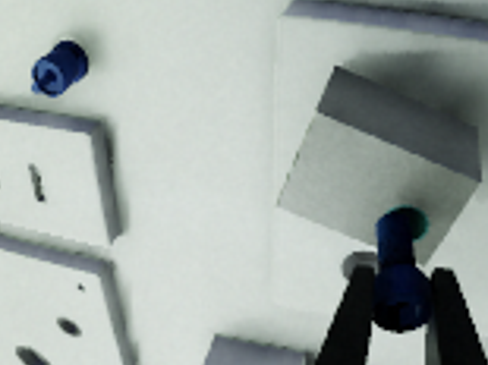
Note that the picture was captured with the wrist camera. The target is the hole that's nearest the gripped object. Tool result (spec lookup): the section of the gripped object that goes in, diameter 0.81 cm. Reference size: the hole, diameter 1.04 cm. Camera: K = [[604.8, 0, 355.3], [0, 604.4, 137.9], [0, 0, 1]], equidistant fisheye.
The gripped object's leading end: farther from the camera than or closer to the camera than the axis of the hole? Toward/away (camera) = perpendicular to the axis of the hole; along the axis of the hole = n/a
closer
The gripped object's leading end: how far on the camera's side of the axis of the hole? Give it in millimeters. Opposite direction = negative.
3.5
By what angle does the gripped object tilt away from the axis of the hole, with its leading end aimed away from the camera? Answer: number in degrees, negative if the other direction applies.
-1
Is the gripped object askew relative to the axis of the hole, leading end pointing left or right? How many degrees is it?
9° left
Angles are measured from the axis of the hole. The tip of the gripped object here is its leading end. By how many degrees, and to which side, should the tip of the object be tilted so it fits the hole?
9° to the right
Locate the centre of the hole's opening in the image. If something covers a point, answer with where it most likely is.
[405, 224]
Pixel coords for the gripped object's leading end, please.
[392, 224]
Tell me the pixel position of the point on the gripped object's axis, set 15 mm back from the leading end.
[397, 268]
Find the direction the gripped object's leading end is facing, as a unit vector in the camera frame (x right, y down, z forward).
[-0.02, -0.52, 0.85]
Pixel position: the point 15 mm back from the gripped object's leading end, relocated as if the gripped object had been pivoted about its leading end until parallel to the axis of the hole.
[387, 266]
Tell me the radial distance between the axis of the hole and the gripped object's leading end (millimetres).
4.6
